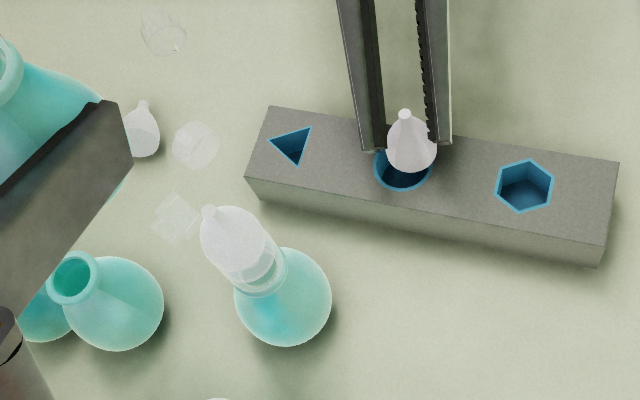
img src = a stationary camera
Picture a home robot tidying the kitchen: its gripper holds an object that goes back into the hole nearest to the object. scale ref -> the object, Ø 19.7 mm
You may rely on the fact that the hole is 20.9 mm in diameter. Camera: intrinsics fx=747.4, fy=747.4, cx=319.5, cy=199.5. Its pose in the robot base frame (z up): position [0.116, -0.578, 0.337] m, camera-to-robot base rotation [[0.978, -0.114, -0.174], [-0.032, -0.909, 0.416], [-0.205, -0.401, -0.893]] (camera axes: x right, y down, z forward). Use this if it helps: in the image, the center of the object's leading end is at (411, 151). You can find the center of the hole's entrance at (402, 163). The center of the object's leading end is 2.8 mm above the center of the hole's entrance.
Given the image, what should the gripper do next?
Tilt the object's top 4 deg closer to the camera, pivoting on its lower end. Move the object 4.6 mm left and 3.1 mm closer to the camera. Then guide it straight in.
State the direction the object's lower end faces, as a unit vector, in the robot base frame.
[0.00, -0.07, -1.00]
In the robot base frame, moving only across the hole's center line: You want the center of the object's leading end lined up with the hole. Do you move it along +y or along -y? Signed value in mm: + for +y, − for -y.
-3.6
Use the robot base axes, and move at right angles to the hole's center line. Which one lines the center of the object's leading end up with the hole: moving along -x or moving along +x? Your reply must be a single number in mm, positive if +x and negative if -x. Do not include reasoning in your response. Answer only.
-4.2
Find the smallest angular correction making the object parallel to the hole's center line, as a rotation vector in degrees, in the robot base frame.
[4, 0, 0]
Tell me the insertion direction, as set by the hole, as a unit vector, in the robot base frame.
[0.00, 0.00, -1.00]
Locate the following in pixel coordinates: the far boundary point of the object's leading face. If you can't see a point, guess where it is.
(407, 130)
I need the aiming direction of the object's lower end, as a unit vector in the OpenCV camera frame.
[0.21, 0.46, 0.86]
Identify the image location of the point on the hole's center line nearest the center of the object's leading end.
(401, 160)
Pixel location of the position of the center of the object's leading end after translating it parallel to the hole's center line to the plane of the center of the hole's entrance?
(412, 154)
